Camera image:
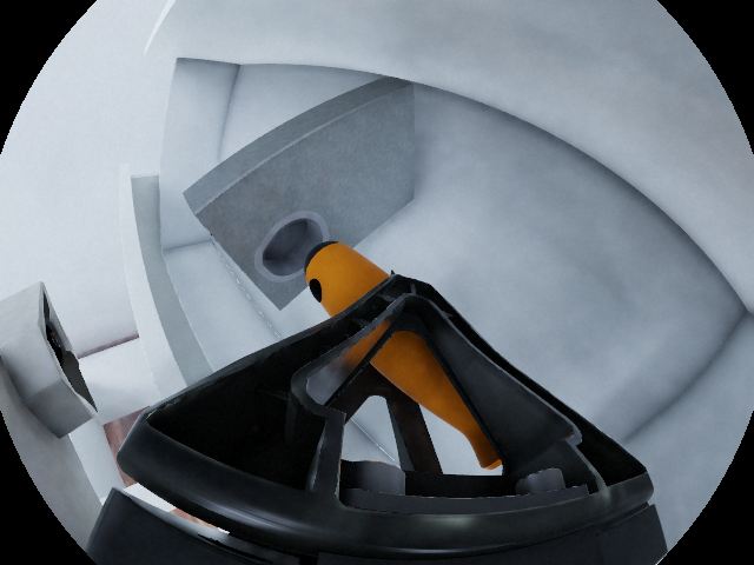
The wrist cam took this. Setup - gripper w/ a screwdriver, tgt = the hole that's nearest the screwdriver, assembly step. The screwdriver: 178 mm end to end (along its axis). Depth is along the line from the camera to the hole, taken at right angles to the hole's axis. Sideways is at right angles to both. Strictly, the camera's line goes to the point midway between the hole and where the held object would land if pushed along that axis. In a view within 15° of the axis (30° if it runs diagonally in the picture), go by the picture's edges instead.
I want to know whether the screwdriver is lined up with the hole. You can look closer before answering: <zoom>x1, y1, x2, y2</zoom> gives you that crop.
<zoom>160, 130, 490, 460</zoom>
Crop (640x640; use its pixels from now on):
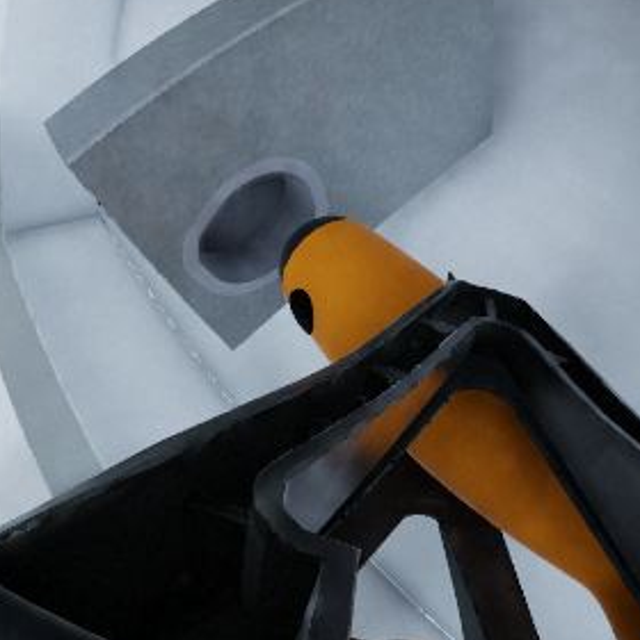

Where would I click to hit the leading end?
(314, 251)

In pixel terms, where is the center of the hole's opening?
(260, 230)

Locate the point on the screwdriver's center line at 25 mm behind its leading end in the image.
(385, 322)

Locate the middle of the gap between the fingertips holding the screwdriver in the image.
(455, 375)

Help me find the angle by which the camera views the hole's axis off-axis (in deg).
49

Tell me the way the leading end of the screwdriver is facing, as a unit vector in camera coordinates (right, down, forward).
[-0.64, -0.57, 0.51]

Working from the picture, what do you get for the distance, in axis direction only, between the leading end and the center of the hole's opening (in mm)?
11.9

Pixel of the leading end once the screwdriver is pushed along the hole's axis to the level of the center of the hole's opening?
(282, 222)

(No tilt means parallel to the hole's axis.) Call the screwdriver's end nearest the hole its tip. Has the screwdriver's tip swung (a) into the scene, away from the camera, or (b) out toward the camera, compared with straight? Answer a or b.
a

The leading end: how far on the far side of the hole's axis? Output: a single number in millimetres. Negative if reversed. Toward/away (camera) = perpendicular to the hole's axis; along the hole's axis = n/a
3.6

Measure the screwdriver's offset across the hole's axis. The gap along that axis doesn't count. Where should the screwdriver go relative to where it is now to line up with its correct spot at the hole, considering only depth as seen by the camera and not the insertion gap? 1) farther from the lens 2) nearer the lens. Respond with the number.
2
